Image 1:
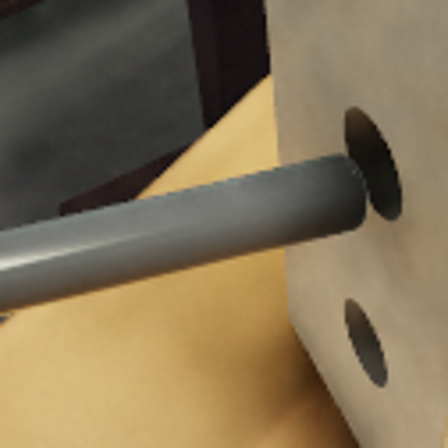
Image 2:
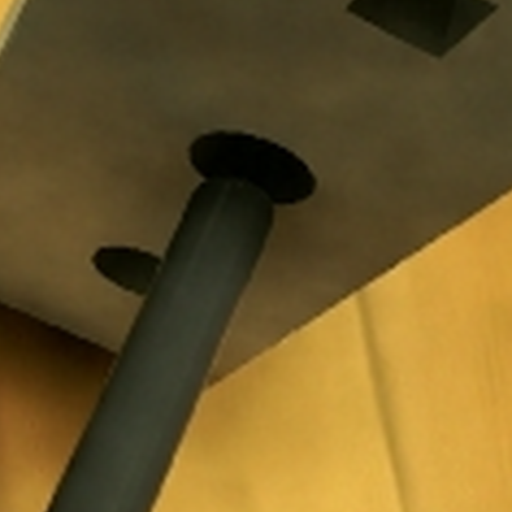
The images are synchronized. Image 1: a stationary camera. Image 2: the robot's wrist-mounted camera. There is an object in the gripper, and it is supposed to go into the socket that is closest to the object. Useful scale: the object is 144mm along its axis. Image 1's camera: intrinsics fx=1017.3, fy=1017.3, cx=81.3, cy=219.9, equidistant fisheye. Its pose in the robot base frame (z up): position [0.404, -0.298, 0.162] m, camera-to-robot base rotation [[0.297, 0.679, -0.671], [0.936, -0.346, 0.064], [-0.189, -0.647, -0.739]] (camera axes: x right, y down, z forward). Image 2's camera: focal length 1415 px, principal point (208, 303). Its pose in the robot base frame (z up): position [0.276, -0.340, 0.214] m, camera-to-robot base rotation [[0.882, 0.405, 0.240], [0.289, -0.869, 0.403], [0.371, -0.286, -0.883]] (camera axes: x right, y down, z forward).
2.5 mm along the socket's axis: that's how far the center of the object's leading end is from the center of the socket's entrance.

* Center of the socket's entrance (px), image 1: (372, 164)
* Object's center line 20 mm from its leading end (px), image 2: (186, 318)
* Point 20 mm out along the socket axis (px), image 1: (242, 214)
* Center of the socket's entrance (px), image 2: (251, 169)
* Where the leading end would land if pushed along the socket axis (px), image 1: (373, 182)
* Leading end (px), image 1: (357, 188)
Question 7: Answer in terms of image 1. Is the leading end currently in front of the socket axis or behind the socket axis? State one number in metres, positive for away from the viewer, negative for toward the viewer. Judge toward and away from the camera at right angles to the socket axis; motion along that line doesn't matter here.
0.0023
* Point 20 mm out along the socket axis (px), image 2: (207, 302)
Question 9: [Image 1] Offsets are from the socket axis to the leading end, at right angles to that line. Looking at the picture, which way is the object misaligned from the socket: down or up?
Down
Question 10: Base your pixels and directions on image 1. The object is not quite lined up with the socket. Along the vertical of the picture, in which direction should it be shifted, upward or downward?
Upward
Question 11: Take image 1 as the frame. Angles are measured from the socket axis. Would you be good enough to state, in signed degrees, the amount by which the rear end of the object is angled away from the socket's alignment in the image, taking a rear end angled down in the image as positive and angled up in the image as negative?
-7°
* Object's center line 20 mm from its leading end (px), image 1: (223, 221)
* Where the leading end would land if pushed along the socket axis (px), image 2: (244, 180)
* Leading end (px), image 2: (239, 195)
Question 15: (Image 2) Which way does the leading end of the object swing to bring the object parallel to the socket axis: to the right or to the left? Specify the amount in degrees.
4° left
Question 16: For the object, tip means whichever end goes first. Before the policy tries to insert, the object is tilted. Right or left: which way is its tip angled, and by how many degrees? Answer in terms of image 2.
Right, 4 degrees
